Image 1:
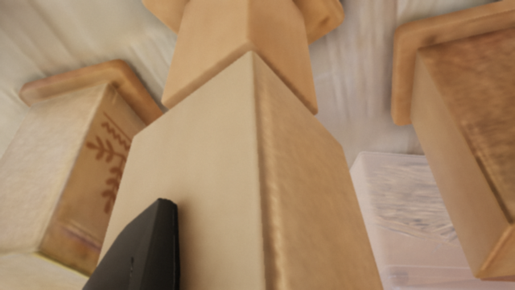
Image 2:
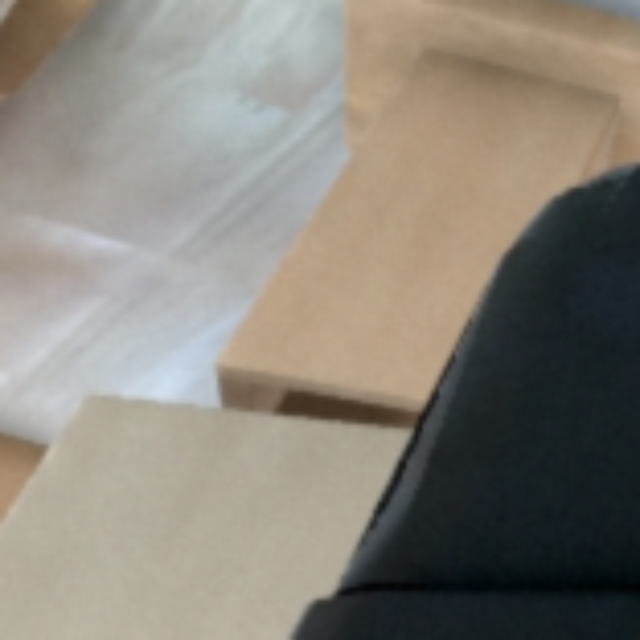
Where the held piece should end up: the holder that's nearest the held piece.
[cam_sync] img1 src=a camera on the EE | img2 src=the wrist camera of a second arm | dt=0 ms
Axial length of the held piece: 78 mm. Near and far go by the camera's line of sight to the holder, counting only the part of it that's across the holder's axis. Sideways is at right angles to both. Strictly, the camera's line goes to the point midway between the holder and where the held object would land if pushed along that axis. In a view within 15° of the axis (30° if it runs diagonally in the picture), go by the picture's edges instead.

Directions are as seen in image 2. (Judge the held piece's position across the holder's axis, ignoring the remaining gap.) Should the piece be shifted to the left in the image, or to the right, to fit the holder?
It should be shifted to the right.
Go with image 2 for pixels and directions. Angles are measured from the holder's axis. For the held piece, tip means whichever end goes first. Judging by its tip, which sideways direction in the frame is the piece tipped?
Left
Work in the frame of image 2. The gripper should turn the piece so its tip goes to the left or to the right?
So the tip goes to the right.
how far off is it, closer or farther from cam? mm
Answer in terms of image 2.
farther, 8 mm
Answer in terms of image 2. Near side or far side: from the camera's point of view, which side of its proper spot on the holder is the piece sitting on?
Far side
